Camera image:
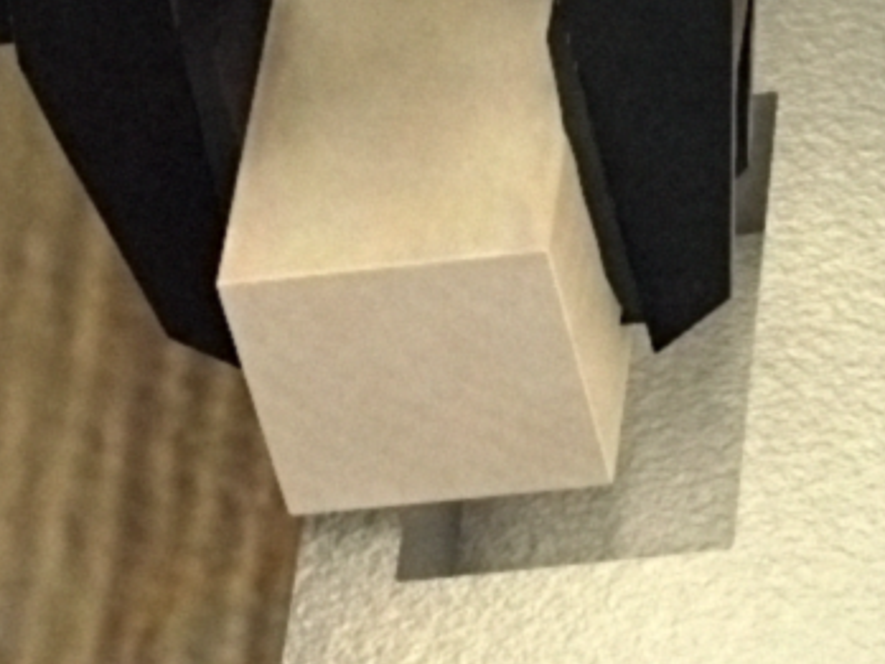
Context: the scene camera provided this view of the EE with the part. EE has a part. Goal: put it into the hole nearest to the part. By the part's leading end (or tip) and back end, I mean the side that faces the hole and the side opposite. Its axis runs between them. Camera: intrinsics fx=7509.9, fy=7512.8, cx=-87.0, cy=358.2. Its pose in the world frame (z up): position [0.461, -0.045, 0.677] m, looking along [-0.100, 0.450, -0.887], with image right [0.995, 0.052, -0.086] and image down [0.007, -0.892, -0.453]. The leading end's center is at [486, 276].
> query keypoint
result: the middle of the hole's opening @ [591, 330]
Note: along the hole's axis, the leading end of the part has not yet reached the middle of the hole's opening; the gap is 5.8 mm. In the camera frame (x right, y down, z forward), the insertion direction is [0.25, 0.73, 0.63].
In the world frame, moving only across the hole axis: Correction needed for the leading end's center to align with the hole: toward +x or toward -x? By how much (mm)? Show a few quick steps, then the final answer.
Move to the right ≈ 8.1 mm, along [0.96, 0.24, 0.11]
Move away from the viewer ≈ -4.5 mm, along [-0.18, 0.90, -0.39]
x: 8.1 × 0.96 + -4.5 × -0.18 = 8.6 mm
Answer: 8.6 mm +x

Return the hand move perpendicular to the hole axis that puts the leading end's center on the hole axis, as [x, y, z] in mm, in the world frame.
[8.6, -2.1, 2.6]

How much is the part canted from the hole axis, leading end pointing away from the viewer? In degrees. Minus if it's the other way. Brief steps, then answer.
If it were straight, the part would be seen about 50° from end-on
It's seen about 50° from end-on
Its back end leans 50 - 50 = 0°
Answer: 0

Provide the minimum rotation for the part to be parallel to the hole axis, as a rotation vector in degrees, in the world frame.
[0, 0, 0]

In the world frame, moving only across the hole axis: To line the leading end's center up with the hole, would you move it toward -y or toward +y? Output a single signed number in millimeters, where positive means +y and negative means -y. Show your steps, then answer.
Move to the right ≈ 8.1 mm, along [0.96, 0.24, 0.11]
Move away from the viewer ≈ -4.5 mm, along [-0.18, 0.90, -0.39]
y: 8.1 × 0.24 + -4.5 × 0.9 = -2.1 mm
Answer: -2.1

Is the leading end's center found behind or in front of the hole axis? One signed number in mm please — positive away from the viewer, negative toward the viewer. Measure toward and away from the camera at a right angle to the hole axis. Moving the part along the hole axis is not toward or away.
4.5

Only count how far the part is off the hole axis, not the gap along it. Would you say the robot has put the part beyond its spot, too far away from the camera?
Yes

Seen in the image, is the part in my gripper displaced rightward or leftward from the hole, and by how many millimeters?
Leftward, 8.1 mm

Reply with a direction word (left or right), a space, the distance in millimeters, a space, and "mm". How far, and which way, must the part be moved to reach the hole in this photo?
right 8.1 mm

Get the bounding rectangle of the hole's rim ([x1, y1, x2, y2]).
[394, 91, 778, 582]

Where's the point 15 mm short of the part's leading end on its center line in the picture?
[452, 153]

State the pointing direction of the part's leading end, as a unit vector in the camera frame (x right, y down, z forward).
[0.25, 0.74, 0.63]

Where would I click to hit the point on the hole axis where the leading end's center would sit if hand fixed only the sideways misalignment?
[579, 283]

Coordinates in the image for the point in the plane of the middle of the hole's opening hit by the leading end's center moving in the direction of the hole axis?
[499, 322]

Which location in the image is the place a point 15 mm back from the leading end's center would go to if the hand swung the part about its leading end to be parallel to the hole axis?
[453, 154]

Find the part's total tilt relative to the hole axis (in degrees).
0
